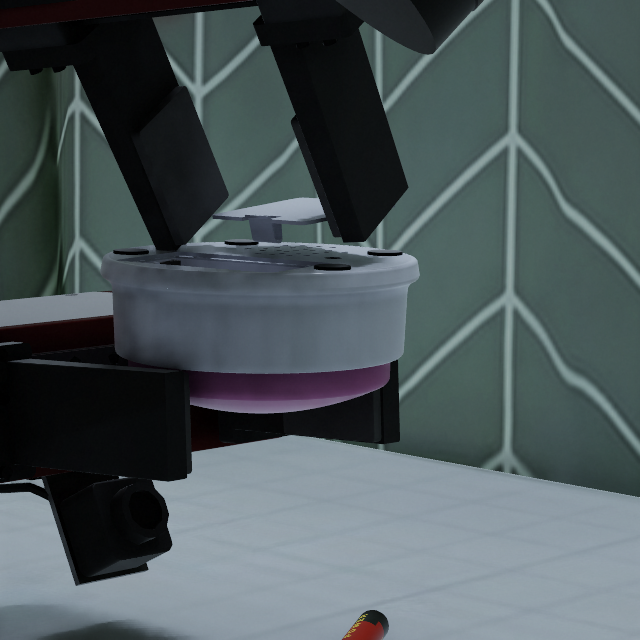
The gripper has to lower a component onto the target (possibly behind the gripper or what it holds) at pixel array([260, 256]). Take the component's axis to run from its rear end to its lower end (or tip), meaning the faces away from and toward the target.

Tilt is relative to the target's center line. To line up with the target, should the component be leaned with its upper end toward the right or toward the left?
Its upper end should be leaned toward the right.

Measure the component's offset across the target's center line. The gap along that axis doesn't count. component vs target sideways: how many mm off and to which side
1.8 mm, right

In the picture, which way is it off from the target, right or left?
right

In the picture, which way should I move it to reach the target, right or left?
left
